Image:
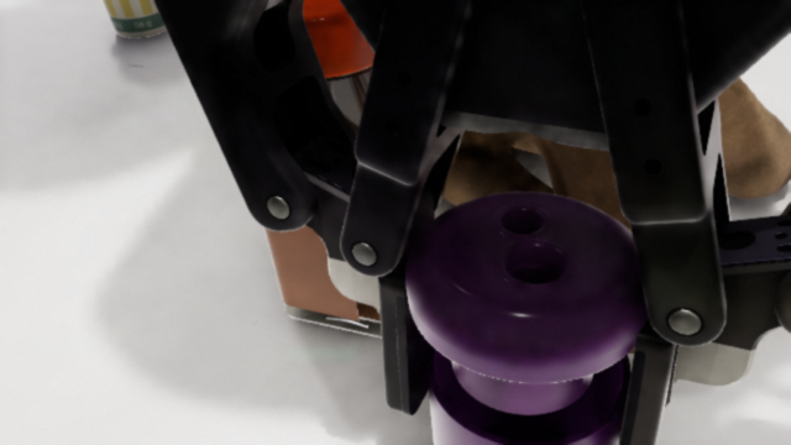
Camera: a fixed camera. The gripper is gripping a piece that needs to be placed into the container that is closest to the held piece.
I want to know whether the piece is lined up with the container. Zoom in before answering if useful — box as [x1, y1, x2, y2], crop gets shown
[360, 45, 760, 445]
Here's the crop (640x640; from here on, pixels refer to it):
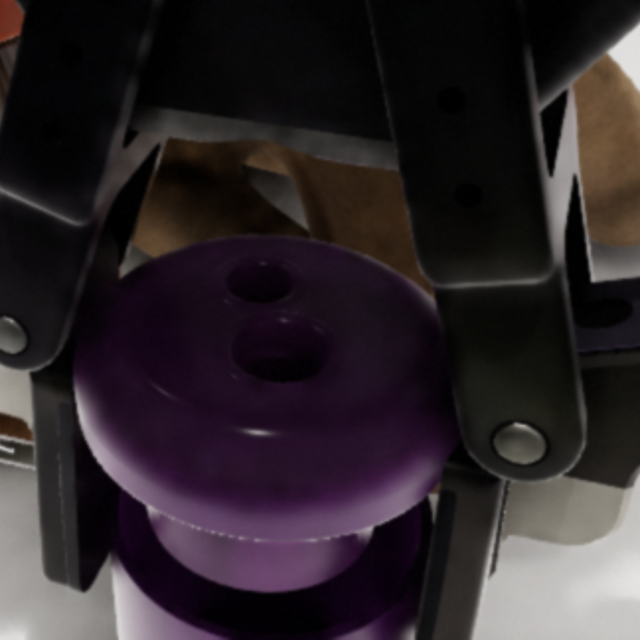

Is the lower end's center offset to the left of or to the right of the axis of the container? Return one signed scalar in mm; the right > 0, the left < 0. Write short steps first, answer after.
Lower end at (259, 502), container at (267, 506)
Gap along the axis ≈ 3.7 mm
Pushed straight in, it lands at (258, 521)
Its miss has a component of 7.9 px to the left
Scale that way ≈ 7.68 px/mm
Offset = 7.9 / 7.68 = 1.0 mm
Answer: -1.0

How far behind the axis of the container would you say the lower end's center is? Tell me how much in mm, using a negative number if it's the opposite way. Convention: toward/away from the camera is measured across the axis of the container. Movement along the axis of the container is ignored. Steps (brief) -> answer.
Lower end at (259, 502), container at (267, 506)
Gap along the axis ≈ 3.7 mm
Pushed straight in, it lands at (258, 521)
Its miss has a component of 15.6 px toward the viewer
Scale that way ≈ 5.93 px/mm
Offset = 15.6 / 5.93 = 2.6 mm
Answer: -2.6

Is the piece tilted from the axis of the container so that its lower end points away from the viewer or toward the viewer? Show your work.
If it were straight, the piece would be seen about 40° from end-on
It's seen about 44° from end-on
Its tail end leans 44 - 40 = 4° away from the viewer, so its lower end points toward the viewer
Answer: toward
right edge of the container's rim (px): (421, 515)
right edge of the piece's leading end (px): (374, 512)
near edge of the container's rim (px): (263, 634)
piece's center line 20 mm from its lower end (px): (266, 385)
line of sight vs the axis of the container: 40°
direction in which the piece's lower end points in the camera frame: [0.05, 0.81, 0.59]
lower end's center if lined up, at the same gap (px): (267, 487)
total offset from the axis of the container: 2.8 mm
